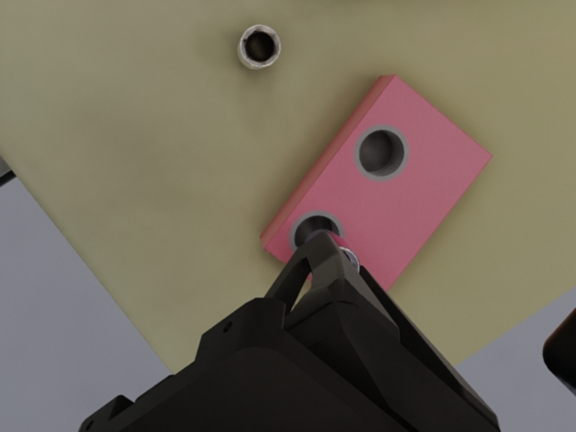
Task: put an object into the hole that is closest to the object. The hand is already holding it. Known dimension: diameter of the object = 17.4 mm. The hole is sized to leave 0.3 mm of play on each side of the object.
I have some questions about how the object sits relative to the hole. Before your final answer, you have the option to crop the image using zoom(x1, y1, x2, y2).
zoom(250, 190, 370, 310)
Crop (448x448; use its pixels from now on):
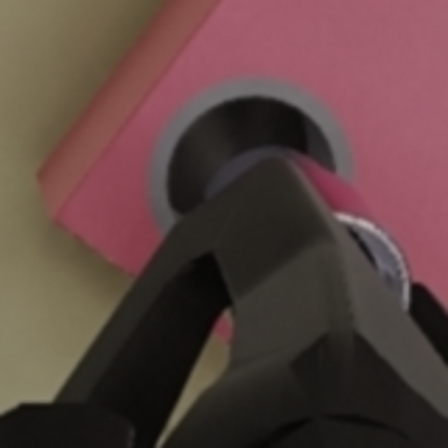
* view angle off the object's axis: 23°
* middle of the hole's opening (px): (251, 180)
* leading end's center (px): (267, 210)
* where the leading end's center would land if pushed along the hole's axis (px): (262, 204)
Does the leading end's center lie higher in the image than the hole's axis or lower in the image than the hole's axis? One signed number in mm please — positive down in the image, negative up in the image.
2.6
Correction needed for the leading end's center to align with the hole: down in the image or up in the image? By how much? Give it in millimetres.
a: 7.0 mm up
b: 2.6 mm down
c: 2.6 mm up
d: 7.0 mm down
c
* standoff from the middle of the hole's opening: 2.7 mm
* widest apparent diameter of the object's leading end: 137 px
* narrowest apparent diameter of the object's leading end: 125 px
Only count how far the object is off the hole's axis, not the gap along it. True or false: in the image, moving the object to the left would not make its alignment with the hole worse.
True
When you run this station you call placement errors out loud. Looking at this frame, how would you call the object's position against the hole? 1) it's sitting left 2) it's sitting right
2
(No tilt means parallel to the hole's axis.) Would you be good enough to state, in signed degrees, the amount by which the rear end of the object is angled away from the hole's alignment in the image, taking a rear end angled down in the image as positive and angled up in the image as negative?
+5°
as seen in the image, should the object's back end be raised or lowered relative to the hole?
it should be raised.
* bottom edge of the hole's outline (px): (250, 263)
